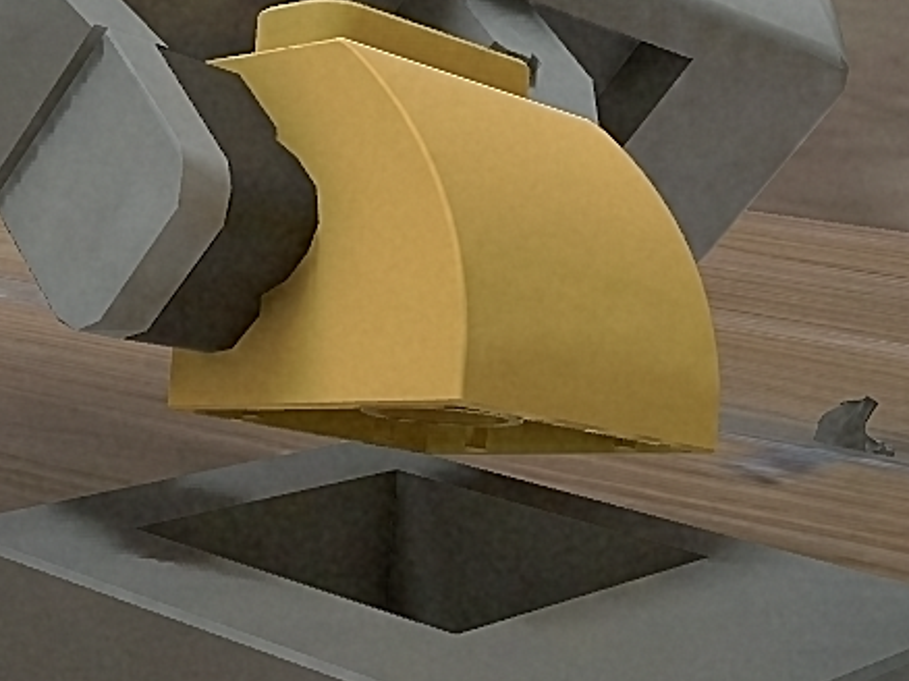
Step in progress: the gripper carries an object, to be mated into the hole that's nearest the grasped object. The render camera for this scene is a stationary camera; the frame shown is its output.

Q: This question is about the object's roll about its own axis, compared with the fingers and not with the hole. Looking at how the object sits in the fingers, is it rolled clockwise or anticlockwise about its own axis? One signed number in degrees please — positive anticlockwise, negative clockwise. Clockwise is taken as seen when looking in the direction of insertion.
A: +1

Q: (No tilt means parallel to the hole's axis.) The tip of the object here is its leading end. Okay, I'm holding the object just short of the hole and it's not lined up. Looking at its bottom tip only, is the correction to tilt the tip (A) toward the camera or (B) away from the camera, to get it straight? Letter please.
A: B

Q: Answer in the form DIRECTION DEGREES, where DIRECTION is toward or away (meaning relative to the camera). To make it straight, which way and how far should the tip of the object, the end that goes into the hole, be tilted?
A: away 19

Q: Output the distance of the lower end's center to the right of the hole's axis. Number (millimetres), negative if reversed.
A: +0.7

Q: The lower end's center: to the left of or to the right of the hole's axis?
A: Right

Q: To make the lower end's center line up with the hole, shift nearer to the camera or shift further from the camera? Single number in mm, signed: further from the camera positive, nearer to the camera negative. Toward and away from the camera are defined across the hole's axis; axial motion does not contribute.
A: -1.6

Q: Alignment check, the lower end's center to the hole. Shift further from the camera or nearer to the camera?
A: Nearer

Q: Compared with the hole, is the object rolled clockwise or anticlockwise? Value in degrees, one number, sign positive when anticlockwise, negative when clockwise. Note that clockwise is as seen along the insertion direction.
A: -4

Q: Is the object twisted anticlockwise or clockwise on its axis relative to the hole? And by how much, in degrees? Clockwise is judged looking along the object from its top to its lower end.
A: Clockwise, 4°
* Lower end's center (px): (440, 431)
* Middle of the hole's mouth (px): (422, 542)
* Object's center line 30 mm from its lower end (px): (466, 68)
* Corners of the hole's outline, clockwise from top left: (133, 527), (396, 469), (709, 556), (455, 635)
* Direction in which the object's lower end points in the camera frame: [-0.09, 0.99, -0.12]
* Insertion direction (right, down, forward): [-0.06, 0.98, 0.21]
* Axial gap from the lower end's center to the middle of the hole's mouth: 8.9 mm
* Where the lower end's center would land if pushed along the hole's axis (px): (431, 537)
